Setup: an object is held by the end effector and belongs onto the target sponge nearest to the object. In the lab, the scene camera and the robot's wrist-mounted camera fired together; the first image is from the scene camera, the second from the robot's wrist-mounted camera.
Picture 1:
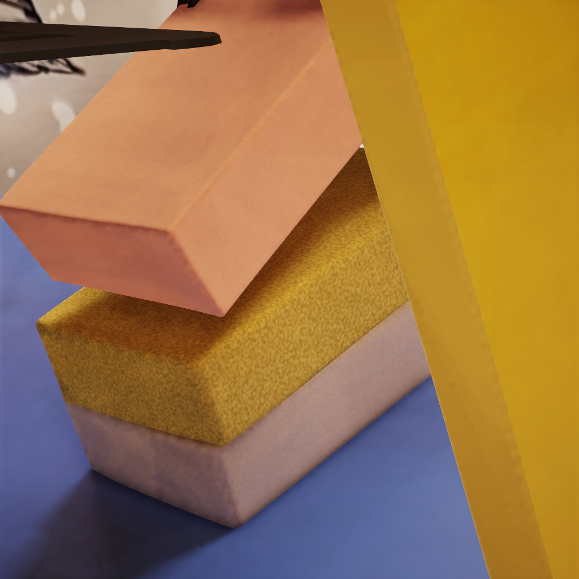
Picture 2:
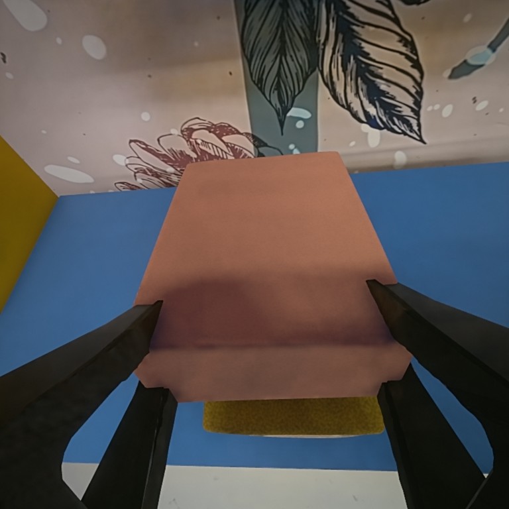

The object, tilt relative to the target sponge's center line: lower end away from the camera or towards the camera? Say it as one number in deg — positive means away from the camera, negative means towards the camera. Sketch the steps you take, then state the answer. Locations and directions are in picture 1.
If it were straight, the object would be seen about 69° from end-on
It's seen about 60° from end-on
Its upper end leans 69 - 60 = 9° towards the camera, so its lower end points away from the camera
=> 9
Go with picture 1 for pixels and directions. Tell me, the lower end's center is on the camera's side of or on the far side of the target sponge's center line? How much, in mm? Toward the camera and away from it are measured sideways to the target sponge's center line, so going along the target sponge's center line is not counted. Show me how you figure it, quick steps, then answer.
Picture 1: lower end at [242, 170], target sponge at [249, 236]
Picture 2: lower end at [269, 276], target sponge at [285, 296]
Let g be the gap along the axis, d the offset away from picture 1's camera, and s the offset to the right in picture 1
s ≈ 3.9 mm
In picture 1 it looks 17.1 mm out along the axis: 0.92 g + 0.4 d = 17.1
In picture 2 it looks -6.1 mm across the axis (right is positive): 0.78 d - 0.62 s = -6.1
Solving: g = 20.6 mm, d = -4.7 mm
=> Camera's side, 4.7 mm
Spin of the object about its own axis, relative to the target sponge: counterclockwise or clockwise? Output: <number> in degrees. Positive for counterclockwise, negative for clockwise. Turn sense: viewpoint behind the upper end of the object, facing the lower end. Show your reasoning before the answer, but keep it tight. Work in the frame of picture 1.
Across its lower end, its midline runs from [130, 302] to [344, 51]
Matched to the target sponge, that would run from [130, 301] to [344, 51]
So it's rolled about 0°
=> 0
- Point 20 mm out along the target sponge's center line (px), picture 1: [227, 171]
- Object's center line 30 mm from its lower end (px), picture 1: [189, 83]
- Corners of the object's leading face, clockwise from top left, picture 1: [258, 49], [439, 52], [224, 318], [48, 286]
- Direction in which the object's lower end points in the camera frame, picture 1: [0.44, 0.71, 0.56]
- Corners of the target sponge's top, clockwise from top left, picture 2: [220, 211], [339, 200], [391, 433], [206, 437]
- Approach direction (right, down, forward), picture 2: [0.11, 0.54, 0.84]
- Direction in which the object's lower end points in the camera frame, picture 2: [0.11, 0.73, 0.67]
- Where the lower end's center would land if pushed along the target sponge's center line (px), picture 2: [272, 297]
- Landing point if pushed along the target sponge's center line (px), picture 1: [264, 238]
